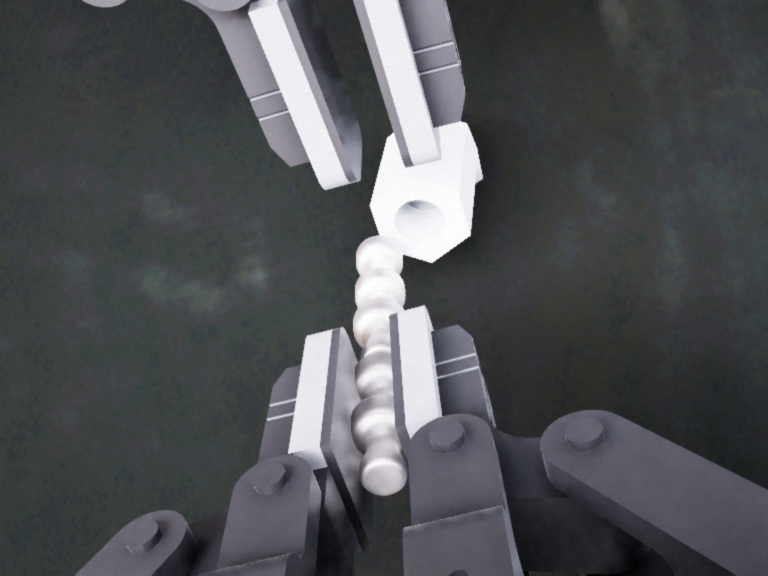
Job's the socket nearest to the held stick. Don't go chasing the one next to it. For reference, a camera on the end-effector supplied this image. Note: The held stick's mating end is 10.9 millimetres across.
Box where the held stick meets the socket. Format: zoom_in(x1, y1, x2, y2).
zoom_in(270, 110, 530, 370)
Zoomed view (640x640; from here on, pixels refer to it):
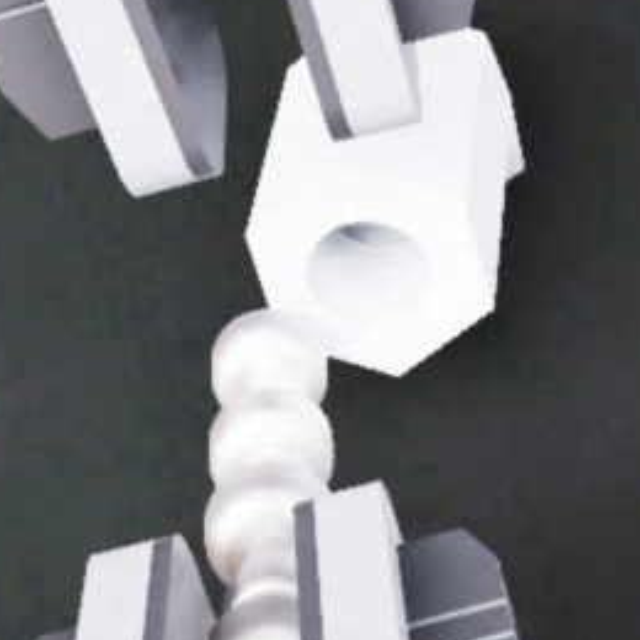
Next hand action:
Tilt the held stick's tail end 6 deg left and 11 deg to the far side, pivoting on its leading end. Move the held stick 8 mm right and 10 mm to the near side. Then slide it straight in.
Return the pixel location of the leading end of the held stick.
(269, 359)
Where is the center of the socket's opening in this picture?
(369, 275)
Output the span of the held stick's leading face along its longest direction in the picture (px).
115 px
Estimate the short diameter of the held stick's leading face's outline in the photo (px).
103 px
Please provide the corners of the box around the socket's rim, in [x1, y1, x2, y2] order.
[306, 221, 432, 327]
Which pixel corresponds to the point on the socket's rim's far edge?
(358, 325)
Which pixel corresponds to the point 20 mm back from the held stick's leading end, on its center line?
(271, 461)
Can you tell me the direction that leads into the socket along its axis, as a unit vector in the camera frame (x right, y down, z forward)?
[0.13, -0.61, 0.78]
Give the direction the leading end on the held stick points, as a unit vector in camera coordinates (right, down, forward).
[-0.01, -0.48, 0.88]
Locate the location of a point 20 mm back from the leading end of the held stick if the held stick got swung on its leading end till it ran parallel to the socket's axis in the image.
(239, 492)
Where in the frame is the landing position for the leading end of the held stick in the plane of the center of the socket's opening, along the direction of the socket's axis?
(273, 342)
